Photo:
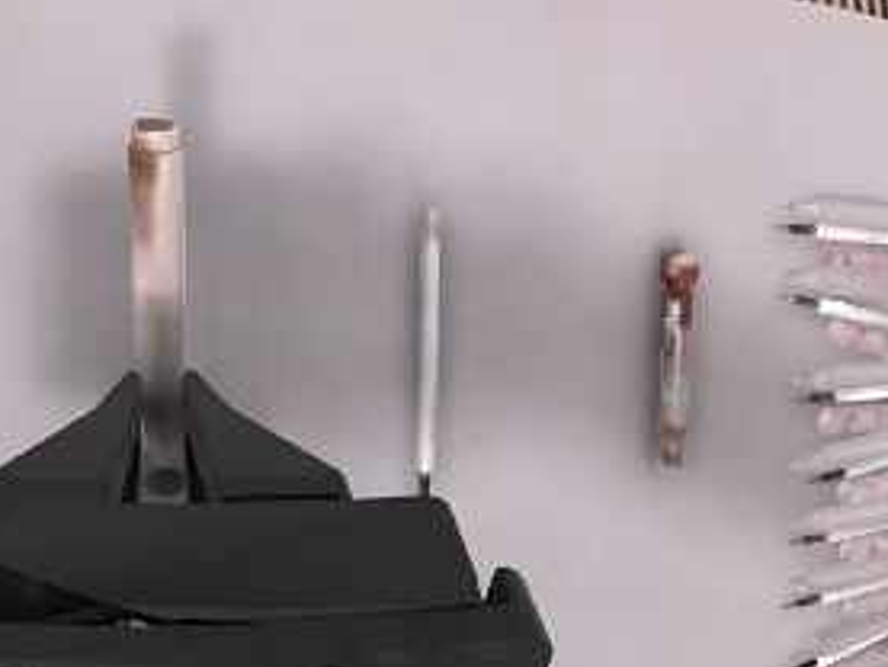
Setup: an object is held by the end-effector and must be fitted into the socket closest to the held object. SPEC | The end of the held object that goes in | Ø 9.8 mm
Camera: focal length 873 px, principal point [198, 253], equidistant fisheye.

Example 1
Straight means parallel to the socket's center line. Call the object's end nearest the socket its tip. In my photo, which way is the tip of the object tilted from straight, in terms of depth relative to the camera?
Away from the camera

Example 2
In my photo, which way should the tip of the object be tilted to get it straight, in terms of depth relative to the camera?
Toward the camera

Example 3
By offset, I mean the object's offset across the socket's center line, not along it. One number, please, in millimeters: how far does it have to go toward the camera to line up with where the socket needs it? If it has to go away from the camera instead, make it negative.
+2.8 mm

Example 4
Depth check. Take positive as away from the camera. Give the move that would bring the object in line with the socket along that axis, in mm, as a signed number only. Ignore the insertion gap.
-2.8
